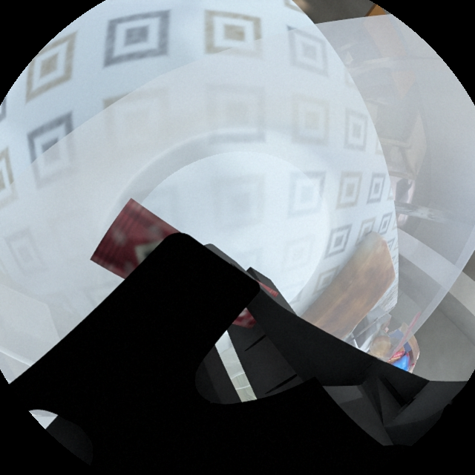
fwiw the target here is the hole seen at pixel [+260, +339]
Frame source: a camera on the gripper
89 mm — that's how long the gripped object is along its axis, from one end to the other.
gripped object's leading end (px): [264, 311]
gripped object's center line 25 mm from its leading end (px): [235, 299]
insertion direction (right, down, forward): [0.66, 0.50, 0.57]
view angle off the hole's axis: 35°
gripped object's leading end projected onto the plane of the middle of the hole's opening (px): [269, 313]
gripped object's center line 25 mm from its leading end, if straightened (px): [235, 299]

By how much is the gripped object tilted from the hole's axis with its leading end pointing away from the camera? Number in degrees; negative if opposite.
-1
